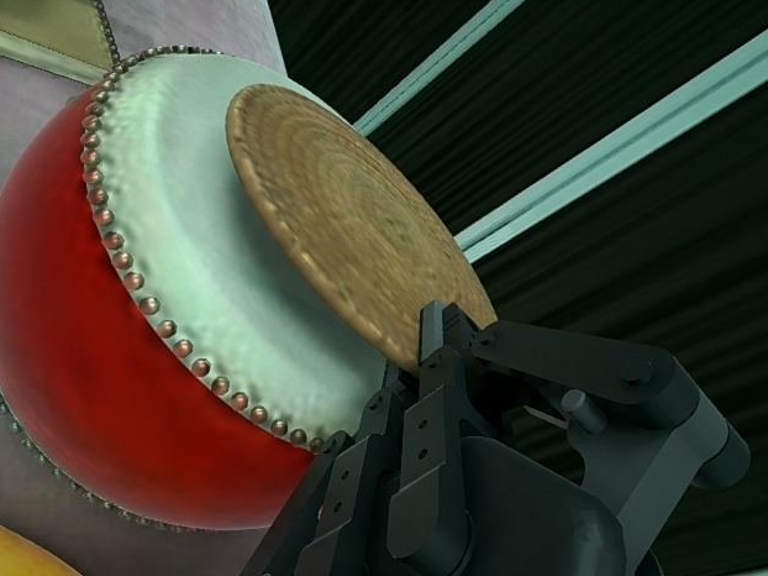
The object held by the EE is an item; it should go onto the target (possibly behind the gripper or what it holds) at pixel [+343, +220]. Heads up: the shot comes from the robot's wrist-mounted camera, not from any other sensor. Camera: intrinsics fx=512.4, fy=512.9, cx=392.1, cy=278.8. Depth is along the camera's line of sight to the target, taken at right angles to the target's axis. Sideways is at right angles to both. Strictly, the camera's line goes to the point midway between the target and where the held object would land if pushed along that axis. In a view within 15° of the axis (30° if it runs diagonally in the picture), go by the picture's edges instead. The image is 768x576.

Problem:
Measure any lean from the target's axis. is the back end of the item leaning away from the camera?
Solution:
yes

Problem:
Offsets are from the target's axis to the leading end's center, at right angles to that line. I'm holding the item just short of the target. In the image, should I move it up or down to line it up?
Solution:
up

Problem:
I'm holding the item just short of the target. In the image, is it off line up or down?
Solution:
down

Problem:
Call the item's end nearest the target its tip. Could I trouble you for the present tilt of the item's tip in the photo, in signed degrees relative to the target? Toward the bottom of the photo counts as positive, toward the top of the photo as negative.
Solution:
+4°

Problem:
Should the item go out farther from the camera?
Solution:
Yes

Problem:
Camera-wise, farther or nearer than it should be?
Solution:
Nearer

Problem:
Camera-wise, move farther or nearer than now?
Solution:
Farther
